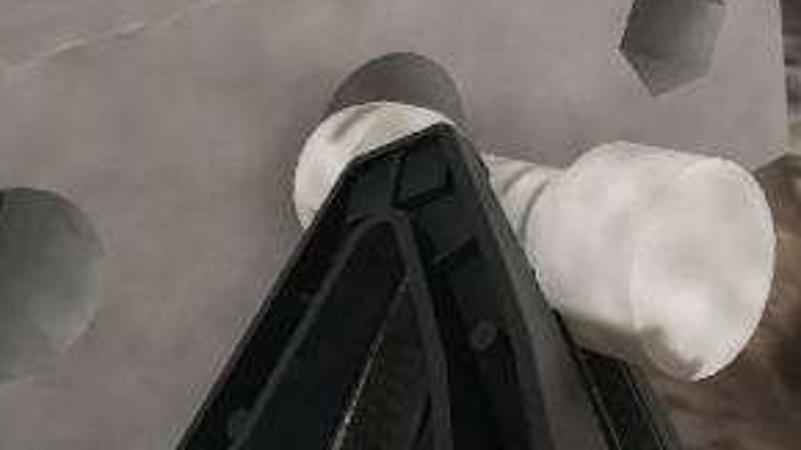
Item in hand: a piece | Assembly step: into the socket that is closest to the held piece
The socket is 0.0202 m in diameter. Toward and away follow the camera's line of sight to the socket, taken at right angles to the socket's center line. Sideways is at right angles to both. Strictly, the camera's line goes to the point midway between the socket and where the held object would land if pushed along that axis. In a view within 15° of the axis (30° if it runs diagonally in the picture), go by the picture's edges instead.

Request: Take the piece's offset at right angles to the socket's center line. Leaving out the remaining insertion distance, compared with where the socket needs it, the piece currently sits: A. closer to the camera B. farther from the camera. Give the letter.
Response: A

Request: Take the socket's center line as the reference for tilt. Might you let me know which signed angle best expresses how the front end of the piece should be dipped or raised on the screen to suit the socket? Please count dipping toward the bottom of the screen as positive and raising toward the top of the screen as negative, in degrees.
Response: -8°

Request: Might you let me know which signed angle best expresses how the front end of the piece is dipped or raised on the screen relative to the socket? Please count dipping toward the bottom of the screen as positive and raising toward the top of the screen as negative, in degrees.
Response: +8°

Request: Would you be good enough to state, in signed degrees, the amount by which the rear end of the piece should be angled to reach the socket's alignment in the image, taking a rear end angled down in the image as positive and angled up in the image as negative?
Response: +8°

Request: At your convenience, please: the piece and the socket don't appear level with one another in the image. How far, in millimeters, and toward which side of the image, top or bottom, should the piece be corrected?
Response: Toward the top, 6 mm

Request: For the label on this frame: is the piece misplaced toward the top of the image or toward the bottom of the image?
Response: Bottom
